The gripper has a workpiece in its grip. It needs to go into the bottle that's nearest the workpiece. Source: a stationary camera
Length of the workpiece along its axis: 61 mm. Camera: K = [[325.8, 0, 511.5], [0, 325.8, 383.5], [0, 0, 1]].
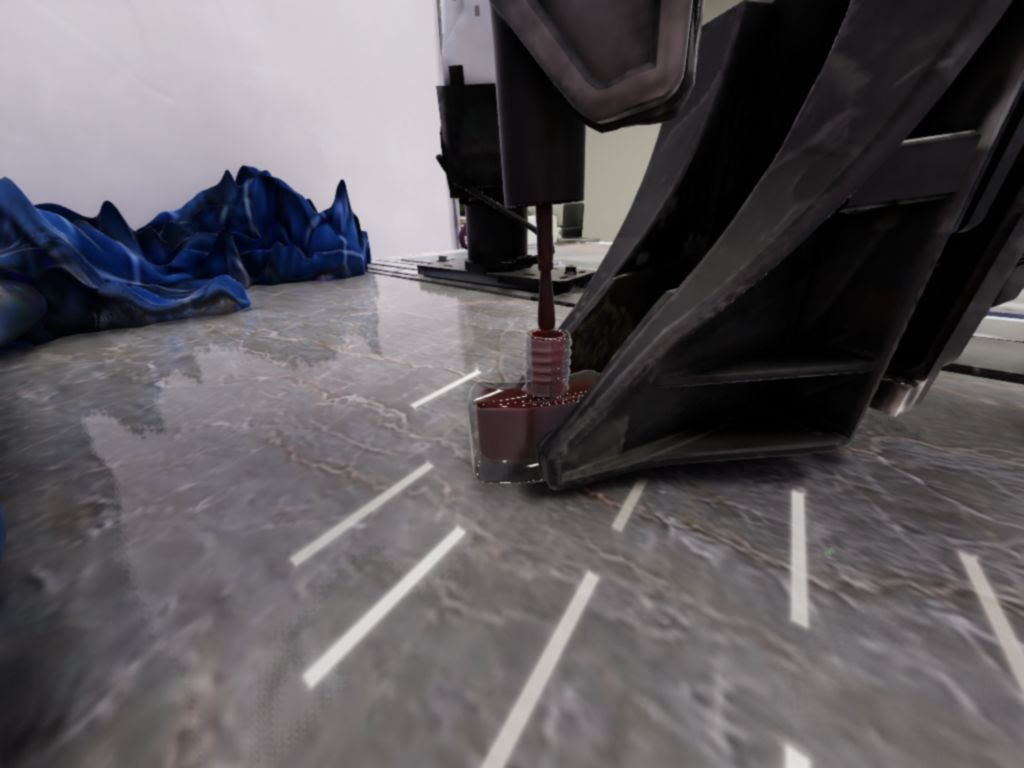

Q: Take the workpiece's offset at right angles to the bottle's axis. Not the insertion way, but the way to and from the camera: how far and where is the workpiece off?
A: 4.6 mm too close to the camera

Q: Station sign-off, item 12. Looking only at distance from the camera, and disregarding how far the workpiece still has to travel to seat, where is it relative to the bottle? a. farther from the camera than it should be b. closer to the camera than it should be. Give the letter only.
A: b

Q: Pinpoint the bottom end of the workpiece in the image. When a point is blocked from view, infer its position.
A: (546, 329)

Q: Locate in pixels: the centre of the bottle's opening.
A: (547, 333)

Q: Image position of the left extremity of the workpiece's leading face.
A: (538, 330)

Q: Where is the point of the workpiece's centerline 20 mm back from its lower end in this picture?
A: (544, 232)

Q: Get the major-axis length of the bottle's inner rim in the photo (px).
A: 30

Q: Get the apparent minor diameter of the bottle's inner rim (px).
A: 10

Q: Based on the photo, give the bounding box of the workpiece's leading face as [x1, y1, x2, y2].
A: [538, 327, 555, 332]

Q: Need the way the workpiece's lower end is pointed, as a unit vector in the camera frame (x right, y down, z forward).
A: [0.07, 0.89, 0.45]

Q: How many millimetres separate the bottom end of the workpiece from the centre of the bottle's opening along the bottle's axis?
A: 2.6 mm

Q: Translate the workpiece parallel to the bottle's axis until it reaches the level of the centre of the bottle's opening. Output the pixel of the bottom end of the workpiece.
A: (546, 340)

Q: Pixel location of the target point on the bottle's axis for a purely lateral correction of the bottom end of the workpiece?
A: (548, 323)
